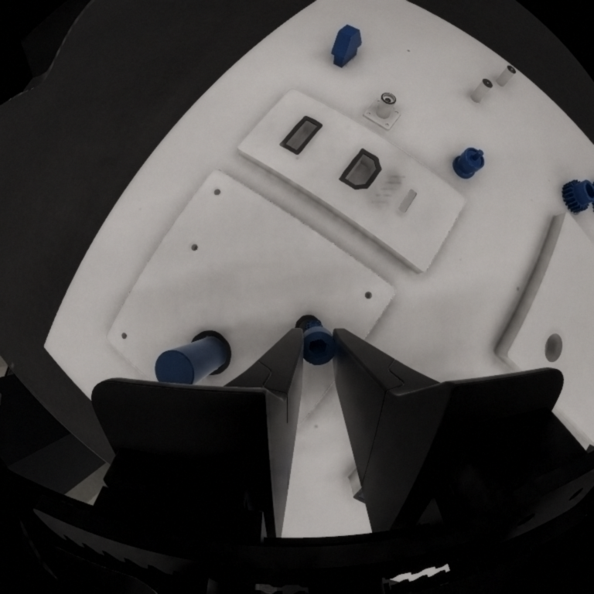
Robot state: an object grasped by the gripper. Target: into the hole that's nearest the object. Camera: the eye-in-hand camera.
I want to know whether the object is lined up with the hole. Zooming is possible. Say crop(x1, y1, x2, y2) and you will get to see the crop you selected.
crop(260, 280, 360, 380)
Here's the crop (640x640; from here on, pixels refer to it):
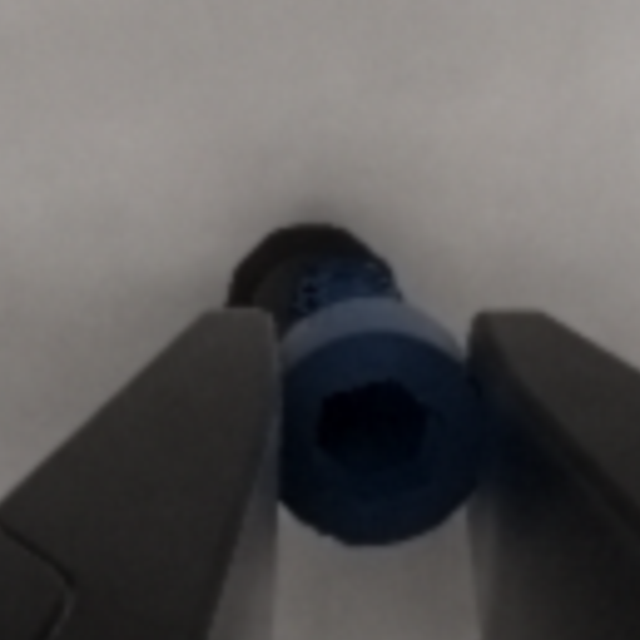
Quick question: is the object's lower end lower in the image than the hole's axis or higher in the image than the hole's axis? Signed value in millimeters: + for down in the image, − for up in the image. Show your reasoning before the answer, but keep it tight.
Leading end at (345, 313), hole at (313, 313)
Gap along the axis ≈ 4.9 mm
Pushed straight in, it lands at (343, 307)
Its miss has a component of 5.6 px up in the image
Scale that way ≈ 13.78 px/mm
Offset = 5.6 / 13.78 = 0.4 mm
=> -0.4
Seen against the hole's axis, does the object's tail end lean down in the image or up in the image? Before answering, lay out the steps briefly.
Leading end at (345, 313)
20 mm back along its center line: (364, 398)
If it were straight, that would be at (354, 340)
The difference has a component of 58.4 px down in the image
At about 16.66 px/mm, that's 58.4 / 16.66 = 3.5 mm
Its tail end leans asin(3.5 / 20) = 10° that way, so its leading end points up in the image
=> down
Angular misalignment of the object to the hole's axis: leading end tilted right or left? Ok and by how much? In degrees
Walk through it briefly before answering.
Leading end at (345, 313)
20 mm back along its center line: (364, 398)
If it were straight, that would be at (354, 340)
The difference has a component of 10.4 px right
At about 16.79 px/mm, that's 10.4 / 16.79 = 0.6 mm
Its tail end leans asin(0.6 / 20) = 2° that way, so its leading end points left
=> left, 2°
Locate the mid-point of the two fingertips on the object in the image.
(347, 395)
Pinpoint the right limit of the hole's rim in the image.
(374, 313)
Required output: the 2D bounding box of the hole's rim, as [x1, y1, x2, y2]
[253, 252, 373, 373]
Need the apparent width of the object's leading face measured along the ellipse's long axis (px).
117 px
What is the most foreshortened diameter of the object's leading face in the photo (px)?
112 px
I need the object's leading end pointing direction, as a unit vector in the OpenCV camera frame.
[0.00, -0.15, 0.99]
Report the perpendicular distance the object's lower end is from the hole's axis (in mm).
2.2 mm
